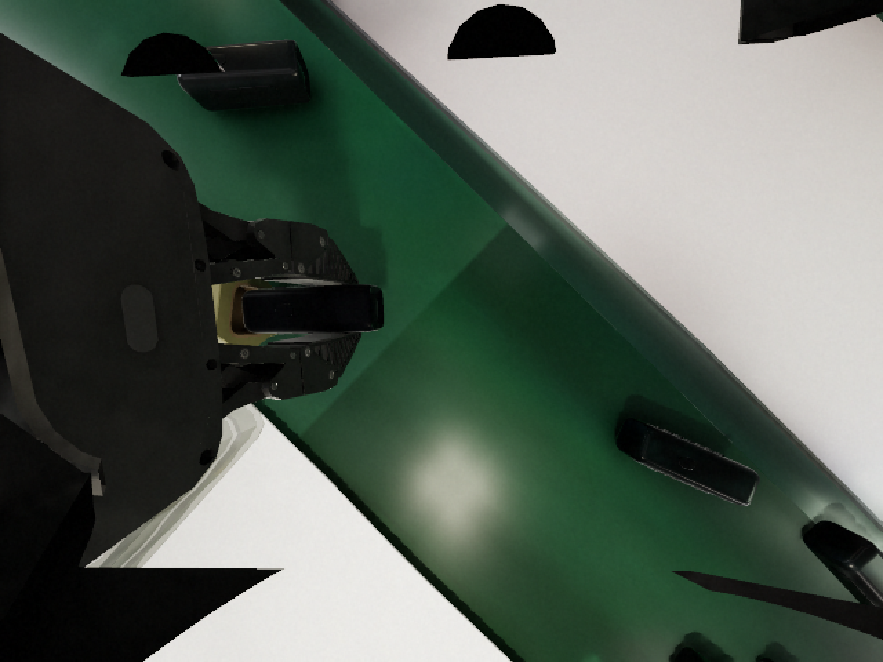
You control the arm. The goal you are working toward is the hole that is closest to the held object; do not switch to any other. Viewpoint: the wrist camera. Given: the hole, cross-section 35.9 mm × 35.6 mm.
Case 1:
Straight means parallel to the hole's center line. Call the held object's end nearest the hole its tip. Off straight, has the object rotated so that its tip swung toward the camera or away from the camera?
Away from the camera

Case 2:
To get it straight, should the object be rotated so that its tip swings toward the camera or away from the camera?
Toward the camera

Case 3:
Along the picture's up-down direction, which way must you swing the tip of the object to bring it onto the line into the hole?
Upward

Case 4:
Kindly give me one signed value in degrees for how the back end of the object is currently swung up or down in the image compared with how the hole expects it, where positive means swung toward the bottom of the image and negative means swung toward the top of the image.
-7°

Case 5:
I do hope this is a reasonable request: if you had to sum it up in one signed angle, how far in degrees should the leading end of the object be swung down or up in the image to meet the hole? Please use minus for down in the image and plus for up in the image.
+7°

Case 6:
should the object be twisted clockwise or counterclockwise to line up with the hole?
clockwise

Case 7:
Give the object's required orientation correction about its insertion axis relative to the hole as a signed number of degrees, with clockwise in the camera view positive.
5°

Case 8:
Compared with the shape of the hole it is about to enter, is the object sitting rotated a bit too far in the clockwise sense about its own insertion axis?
No
